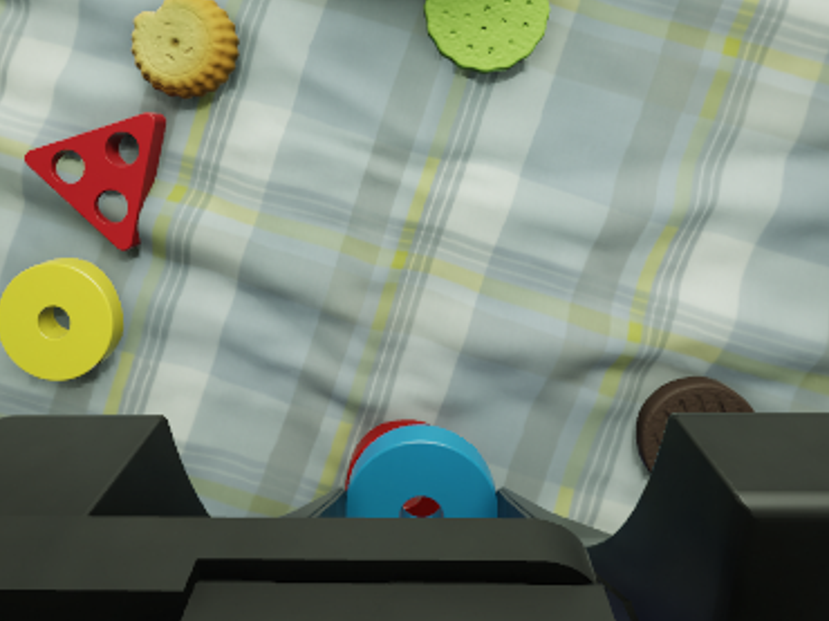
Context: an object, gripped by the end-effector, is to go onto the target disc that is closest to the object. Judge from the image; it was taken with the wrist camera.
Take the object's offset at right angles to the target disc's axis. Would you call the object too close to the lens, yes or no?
Yes

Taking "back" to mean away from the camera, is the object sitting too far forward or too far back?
too far forward

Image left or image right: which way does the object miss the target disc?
Image right
